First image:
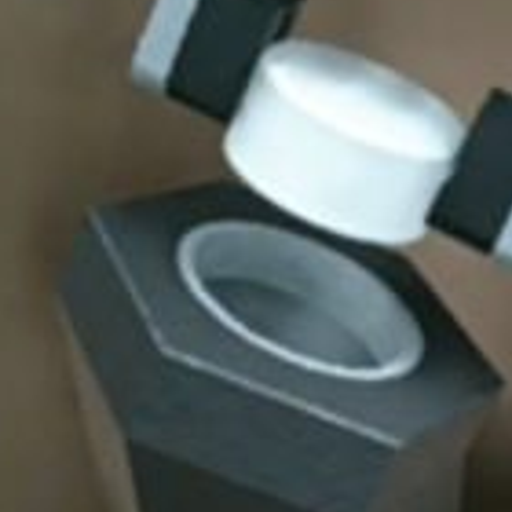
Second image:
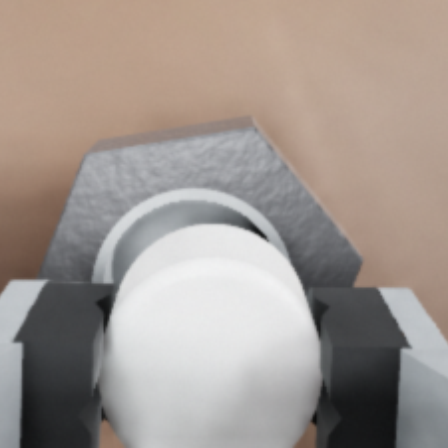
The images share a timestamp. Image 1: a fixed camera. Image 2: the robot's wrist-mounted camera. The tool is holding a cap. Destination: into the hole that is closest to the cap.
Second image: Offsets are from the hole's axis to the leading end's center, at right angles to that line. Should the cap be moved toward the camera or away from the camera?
away from the camera
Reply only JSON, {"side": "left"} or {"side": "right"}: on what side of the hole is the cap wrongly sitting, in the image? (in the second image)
{"side": "right"}
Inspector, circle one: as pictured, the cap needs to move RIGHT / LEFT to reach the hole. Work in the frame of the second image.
Left
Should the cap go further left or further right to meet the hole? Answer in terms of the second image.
left
